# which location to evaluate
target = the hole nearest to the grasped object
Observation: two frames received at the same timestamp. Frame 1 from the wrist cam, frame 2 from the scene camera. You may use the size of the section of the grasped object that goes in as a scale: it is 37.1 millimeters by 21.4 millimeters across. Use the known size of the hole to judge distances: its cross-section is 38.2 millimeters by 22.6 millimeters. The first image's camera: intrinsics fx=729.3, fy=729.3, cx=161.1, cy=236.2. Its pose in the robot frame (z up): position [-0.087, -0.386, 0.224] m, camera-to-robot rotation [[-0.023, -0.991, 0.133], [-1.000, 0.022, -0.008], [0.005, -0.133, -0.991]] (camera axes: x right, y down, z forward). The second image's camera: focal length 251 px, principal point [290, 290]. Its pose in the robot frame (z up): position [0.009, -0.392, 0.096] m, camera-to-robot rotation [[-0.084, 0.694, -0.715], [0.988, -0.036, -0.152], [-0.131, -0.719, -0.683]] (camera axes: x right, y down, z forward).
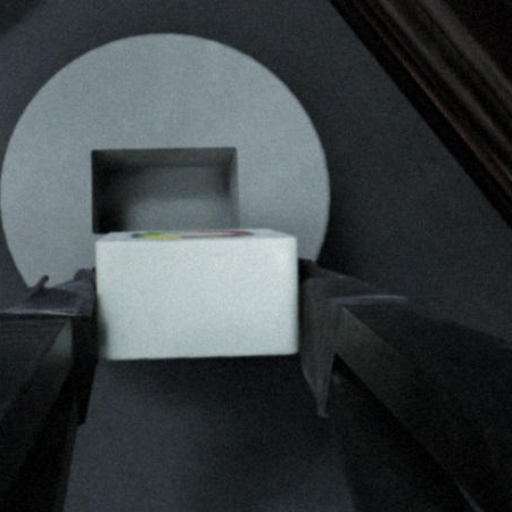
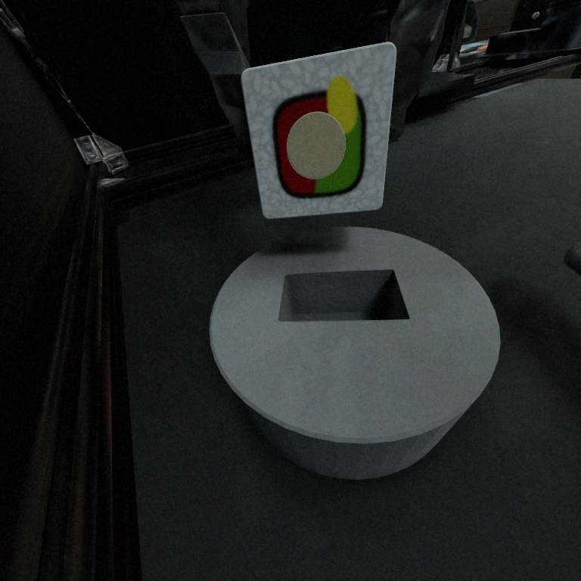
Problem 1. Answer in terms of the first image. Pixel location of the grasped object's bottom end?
[190, 274]
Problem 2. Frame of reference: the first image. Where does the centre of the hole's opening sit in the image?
[165, 190]
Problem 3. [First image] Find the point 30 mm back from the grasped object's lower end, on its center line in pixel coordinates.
[198, 293]
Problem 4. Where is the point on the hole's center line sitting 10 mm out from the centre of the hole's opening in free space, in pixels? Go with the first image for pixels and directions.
[165, 182]
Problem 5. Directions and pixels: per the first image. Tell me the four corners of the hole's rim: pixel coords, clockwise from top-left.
[91, 149], [236, 146], [240, 231], [92, 234]
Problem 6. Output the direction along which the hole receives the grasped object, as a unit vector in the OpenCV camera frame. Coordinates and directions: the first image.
[-0.01, 0.13, 0.99]
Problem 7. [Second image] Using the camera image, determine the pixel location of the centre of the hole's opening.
[339, 293]
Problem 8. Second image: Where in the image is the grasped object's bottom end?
[320, 207]
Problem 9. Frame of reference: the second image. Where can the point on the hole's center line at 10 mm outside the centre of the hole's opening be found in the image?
[339, 270]
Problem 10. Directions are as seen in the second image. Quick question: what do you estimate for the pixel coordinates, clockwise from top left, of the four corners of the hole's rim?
[285, 274], [393, 269], [410, 319], [277, 321]
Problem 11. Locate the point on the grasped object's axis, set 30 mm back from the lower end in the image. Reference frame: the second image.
[315, 99]
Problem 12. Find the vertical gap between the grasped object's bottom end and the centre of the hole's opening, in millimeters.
18.9 mm
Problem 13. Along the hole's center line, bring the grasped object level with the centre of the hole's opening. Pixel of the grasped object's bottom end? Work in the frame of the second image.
[323, 252]
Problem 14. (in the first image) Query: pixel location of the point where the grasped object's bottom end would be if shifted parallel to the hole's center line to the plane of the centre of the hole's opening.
[187, 280]
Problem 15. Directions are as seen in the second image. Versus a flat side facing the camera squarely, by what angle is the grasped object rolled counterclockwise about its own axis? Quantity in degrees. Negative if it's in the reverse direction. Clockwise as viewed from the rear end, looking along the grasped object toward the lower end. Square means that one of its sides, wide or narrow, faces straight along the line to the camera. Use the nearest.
-1
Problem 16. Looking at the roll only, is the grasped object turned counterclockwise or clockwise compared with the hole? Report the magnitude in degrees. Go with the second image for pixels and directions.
0 deg
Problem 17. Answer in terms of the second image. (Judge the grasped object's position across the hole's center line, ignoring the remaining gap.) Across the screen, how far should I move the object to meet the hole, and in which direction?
5.3 mm to the right
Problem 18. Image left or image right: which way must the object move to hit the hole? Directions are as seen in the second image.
Image right
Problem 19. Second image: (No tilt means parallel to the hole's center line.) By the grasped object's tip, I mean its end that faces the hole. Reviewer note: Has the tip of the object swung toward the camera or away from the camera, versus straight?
The tip has swung 11° toward the camera.
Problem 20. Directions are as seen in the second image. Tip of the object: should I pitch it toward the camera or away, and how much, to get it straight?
Away, 11°
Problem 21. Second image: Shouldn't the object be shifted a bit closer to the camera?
Yes
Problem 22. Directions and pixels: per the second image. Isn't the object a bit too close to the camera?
No
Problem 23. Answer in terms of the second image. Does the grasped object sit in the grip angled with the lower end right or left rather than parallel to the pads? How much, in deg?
0 deg
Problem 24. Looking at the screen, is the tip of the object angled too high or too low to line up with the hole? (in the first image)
Too high
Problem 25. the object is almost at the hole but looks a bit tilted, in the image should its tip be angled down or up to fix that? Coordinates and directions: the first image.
its tip should be angled down.
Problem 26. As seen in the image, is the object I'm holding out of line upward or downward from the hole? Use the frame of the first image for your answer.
downward
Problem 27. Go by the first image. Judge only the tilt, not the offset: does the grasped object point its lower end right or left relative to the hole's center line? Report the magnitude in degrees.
0 deg
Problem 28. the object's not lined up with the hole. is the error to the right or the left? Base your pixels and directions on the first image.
to the right
